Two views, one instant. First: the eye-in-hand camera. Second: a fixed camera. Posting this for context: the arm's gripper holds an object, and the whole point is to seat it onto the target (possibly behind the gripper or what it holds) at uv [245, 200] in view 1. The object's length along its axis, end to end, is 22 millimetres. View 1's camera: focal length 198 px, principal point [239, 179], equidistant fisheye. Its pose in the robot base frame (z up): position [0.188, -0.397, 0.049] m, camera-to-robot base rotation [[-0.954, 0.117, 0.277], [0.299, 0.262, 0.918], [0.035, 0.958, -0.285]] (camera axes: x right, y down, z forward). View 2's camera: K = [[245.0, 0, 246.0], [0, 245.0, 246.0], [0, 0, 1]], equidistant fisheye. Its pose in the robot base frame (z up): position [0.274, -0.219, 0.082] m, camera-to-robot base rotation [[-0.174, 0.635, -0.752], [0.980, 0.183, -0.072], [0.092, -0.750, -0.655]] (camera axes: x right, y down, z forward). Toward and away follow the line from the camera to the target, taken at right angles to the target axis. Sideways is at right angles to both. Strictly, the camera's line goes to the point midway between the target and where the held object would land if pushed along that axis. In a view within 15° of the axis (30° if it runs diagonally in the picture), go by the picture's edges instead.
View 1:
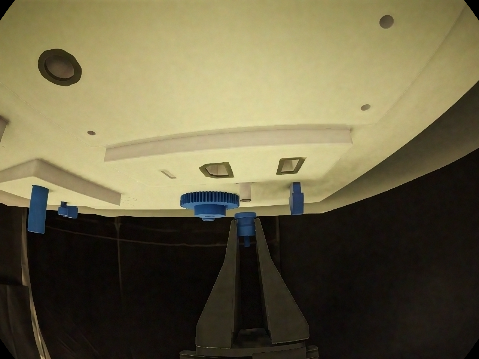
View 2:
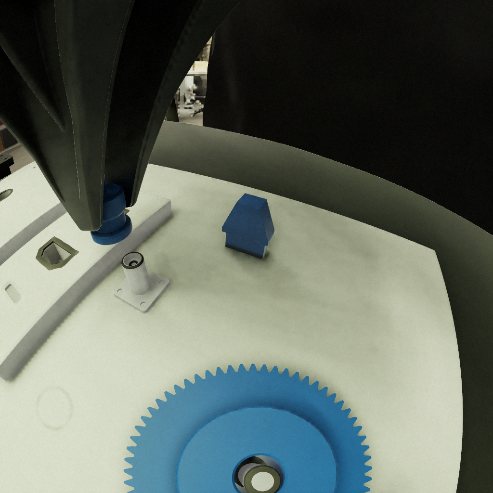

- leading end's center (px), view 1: [245, 213]
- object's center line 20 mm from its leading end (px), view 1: [247, 243]
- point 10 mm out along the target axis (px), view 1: [246, 214]
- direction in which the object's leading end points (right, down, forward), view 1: [-0.05, -0.95, 0.30]
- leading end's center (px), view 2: [112, 232]
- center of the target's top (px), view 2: [132, 259]
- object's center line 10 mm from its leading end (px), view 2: [105, 206]
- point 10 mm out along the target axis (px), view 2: [125, 237]
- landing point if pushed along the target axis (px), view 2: [119, 253]
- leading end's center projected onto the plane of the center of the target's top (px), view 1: [244, 199]
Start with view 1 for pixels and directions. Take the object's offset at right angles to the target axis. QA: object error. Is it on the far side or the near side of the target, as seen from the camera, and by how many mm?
Near side, 6.7 mm
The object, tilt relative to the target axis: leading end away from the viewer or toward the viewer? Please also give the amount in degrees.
away, 1°
